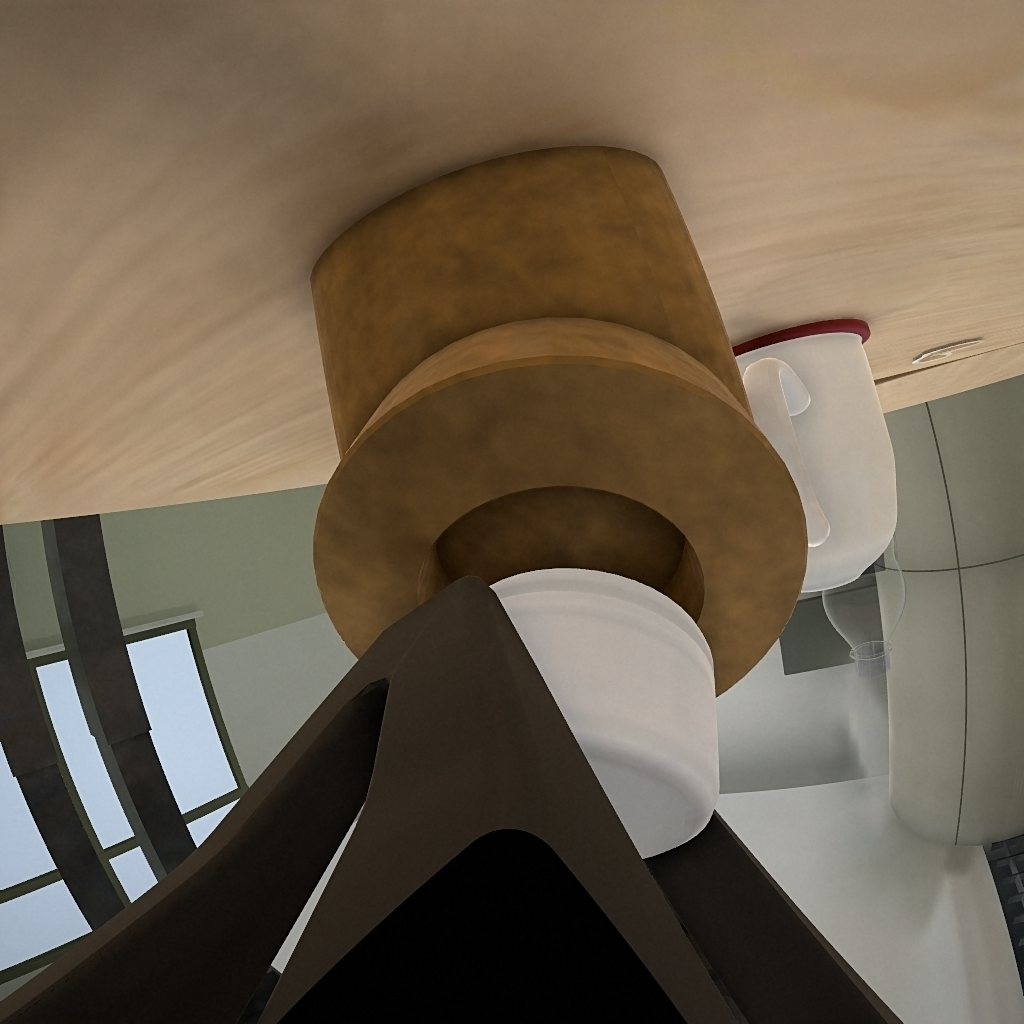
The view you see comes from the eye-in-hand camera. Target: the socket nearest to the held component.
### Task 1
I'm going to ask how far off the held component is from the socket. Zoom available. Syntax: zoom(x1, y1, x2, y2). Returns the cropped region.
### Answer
zoom(300, 380, 800, 880)
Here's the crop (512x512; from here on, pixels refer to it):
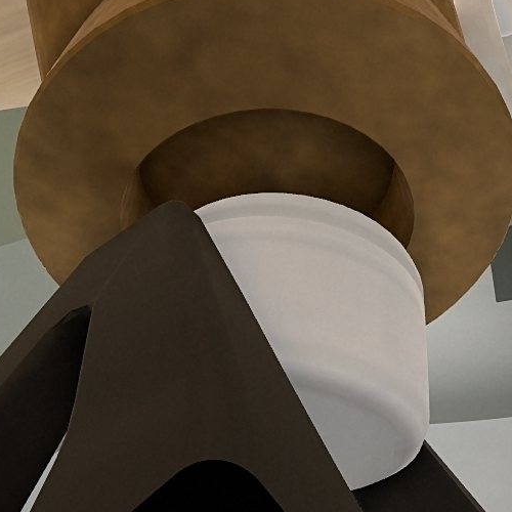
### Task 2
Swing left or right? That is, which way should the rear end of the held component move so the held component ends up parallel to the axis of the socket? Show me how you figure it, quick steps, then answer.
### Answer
Leading end at (286, 284)
10 mm back along its center line: (275, 352)
If it were straight, that would be at (288, 352)
The difference has a component of 13.7 px left
At about 9.23 px/mm, that's 13.7 / 9.23 = 1.5 mm
Its rear end leans asin(1.5 / 10) = 9° that way, so its leading end points right
=> Right
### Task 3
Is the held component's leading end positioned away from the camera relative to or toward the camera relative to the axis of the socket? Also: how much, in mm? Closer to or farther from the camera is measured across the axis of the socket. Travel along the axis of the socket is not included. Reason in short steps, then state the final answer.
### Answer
Leading end at (286, 284), socket at (267, 236)
Gap along the axis ≈ 2.3 mm
Pushed straight in, it lands at (286, 269)
Its miss has a component of 34.0 px away from the camera
Scale that way ≈ 5.71 px/mm
Offset = 34.0 / 5.71 = 6.0 mm
=> Away, 6.0 mm
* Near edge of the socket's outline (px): (261, 108)
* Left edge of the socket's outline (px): (122, 238)
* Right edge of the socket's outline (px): (413, 229)
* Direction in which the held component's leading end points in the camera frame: [0.21, -0.55, 0.81]
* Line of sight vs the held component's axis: 50°
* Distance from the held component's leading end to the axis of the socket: 6.3 mm
